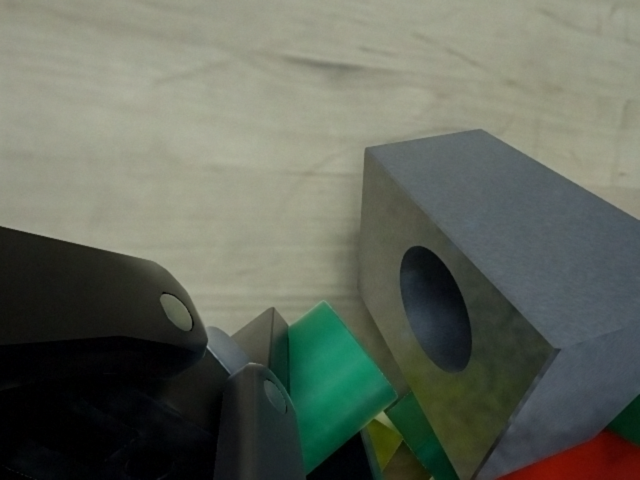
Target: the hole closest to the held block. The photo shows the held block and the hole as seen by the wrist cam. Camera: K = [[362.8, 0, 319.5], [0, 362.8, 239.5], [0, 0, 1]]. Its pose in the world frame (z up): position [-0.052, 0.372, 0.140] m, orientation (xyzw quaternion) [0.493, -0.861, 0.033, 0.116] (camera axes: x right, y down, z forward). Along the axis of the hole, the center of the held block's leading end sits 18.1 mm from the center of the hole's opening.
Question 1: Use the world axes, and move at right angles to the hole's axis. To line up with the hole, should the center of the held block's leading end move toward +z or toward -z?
+z
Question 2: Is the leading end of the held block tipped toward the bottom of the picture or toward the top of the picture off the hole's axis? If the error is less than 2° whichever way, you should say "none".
Up
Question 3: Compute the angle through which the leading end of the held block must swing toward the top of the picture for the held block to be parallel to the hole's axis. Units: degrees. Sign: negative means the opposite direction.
-22
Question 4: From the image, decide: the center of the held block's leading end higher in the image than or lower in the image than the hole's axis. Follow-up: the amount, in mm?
Lower, 4.2 mm
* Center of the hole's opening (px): (430, 308)
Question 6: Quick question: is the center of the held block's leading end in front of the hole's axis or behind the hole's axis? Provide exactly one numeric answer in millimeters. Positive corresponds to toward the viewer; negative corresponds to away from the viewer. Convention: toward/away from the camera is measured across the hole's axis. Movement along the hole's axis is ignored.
-8.0
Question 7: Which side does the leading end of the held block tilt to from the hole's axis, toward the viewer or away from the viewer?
Toward
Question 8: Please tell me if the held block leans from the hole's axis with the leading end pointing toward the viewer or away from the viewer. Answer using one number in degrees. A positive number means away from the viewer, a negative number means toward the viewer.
-12
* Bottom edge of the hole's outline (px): (453, 373)
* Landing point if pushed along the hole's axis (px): (422, 327)
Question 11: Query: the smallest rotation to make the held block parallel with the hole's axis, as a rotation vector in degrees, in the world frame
[2, -1, -25]
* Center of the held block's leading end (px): (359, 346)
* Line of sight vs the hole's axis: 64°
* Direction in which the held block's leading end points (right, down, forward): [0.79, -0.60, 0.11]
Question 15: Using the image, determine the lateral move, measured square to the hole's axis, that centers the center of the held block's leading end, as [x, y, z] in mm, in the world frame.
[6.6, -2.2, 5.8]
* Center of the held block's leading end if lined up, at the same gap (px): (362, 326)
